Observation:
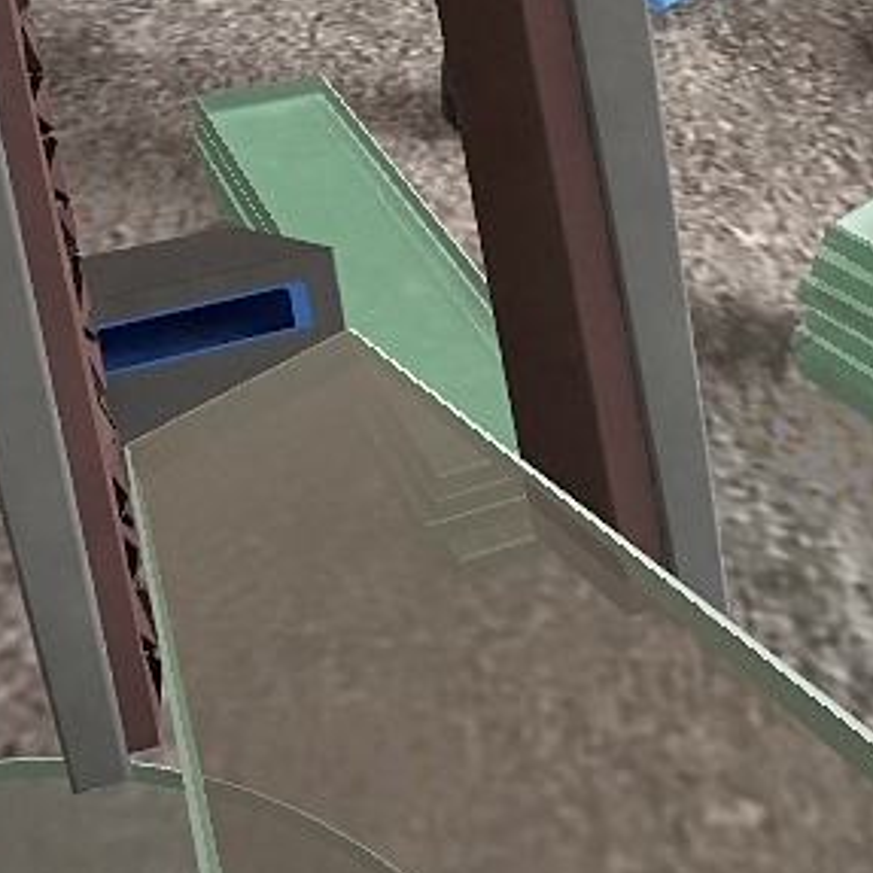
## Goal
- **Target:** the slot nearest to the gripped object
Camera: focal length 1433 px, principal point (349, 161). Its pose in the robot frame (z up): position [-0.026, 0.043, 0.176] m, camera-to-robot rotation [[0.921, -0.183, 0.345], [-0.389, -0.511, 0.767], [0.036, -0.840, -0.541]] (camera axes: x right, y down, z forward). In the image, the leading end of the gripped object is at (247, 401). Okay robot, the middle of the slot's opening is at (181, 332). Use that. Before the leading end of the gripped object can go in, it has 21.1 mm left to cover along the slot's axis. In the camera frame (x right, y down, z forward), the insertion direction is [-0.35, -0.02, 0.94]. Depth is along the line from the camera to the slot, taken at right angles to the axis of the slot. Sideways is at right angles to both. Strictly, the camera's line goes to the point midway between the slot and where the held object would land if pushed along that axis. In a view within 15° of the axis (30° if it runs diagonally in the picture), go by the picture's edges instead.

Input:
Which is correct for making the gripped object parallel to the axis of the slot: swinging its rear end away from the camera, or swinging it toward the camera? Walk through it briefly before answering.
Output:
Leading end at (247, 401)
50 mm back along its center line: (325, 527)
If it were straight, that would be at (420, 507)
The difference has a component of 70.3 px toward the camera
At about 11.03 px/mm, that's 70.3 / 11.03 = 6.4 mm
Its rear end leans asin(6.4 / 50) = 7° that way, so its leading end points away from the camera
So: Away
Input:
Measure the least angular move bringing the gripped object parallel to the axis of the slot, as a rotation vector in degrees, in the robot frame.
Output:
[0, 5, 8]
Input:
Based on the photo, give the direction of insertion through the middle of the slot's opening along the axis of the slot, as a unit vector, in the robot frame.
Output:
[0.00, 0.86, -0.50]
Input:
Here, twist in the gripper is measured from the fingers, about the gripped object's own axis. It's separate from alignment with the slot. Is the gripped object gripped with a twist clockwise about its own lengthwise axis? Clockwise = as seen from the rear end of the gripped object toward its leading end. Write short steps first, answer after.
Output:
Across its leading end, its midline runs from (131, 462) to (360, 342)
Square in the fingers, that would run from (120, 431) to (370, 373)
So it's rolled about 15° counterclockwise
So: No
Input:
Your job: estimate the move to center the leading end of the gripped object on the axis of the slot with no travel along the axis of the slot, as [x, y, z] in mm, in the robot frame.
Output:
[-1.5, 2.9, 5.0]
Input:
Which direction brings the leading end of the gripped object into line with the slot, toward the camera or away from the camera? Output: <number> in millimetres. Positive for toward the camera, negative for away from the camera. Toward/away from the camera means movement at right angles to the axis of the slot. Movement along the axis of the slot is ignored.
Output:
5.0
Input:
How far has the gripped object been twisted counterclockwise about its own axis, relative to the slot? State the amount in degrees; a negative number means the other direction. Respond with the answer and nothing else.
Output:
16
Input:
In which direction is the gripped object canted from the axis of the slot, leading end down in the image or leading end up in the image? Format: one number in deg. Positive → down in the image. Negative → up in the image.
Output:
-6
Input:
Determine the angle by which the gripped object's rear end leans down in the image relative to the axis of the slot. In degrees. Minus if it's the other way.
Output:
6
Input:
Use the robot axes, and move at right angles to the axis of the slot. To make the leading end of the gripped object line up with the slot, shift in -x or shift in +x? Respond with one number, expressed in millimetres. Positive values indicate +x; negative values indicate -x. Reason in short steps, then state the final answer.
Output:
Move down in the image ≈ -3.3 mm, along [-0.66, -0.38, -0.65]
Move away from the camera ≈ -5.0 mm, along [0.75, -0.34, -0.57]
x: -3.3 × -0.66 + -5.0 × 0.75 = -1.6 mm
So: -1.6
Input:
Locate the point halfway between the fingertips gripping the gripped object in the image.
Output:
(377, 629)
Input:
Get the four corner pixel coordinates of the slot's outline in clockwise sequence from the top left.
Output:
(60, 338), (288, 286), (295, 326), (68, 381)
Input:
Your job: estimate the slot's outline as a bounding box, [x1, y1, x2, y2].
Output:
[60, 286, 295, 381]
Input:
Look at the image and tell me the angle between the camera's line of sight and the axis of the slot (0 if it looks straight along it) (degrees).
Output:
16 deg
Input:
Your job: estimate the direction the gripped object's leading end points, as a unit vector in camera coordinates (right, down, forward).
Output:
[-0.20, -0.04, 0.98]
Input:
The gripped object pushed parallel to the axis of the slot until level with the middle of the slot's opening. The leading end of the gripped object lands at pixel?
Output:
(200, 373)
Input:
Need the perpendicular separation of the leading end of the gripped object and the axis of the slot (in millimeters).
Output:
6.0 mm
